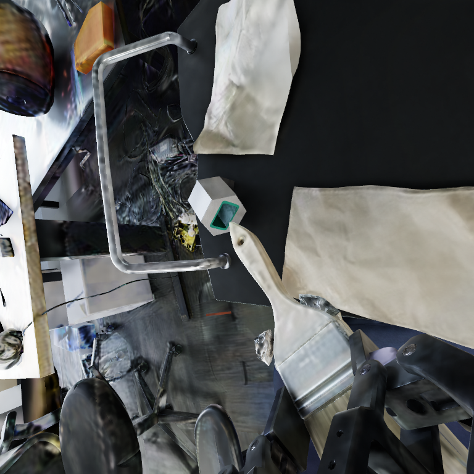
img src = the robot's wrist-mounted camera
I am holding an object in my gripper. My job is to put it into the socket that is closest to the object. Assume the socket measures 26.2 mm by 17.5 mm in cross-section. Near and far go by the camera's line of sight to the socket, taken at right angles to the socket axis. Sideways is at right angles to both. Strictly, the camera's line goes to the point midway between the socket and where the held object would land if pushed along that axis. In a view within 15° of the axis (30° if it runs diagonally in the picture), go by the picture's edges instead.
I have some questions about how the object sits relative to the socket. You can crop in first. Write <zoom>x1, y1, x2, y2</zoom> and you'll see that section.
<zoom>190, 180, 290, 280</zoom>
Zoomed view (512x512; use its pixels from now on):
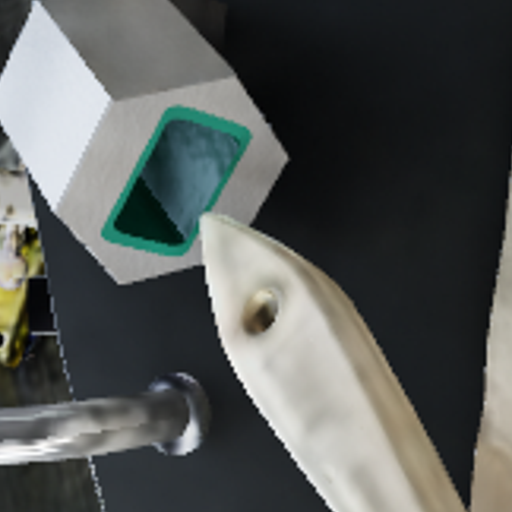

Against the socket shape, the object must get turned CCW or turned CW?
CCW

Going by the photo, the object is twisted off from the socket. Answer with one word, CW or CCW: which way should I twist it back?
CCW

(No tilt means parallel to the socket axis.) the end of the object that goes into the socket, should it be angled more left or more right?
left

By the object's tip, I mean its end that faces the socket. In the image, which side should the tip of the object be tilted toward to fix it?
Left

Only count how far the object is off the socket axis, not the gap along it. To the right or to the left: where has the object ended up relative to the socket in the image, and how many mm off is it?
To the right, 3 mm

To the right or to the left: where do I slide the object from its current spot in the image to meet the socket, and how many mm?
To the left, 3 mm

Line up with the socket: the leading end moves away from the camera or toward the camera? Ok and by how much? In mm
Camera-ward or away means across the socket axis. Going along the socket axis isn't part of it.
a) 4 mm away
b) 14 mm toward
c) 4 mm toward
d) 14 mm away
c

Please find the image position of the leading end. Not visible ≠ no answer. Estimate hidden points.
(223, 223)

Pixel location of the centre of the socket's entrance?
(176, 184)

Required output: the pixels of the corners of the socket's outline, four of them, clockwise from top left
(170, 114), (244, 138), (182, 248), (109, 230)

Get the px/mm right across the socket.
5.2

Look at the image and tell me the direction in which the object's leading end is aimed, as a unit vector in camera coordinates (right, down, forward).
[-0.38, -0.61, 0.69]

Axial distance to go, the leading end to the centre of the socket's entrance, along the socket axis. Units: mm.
12 mm

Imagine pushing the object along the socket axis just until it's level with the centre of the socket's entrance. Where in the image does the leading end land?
(198, 190)

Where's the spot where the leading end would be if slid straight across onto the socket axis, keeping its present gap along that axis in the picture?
(201, 217)
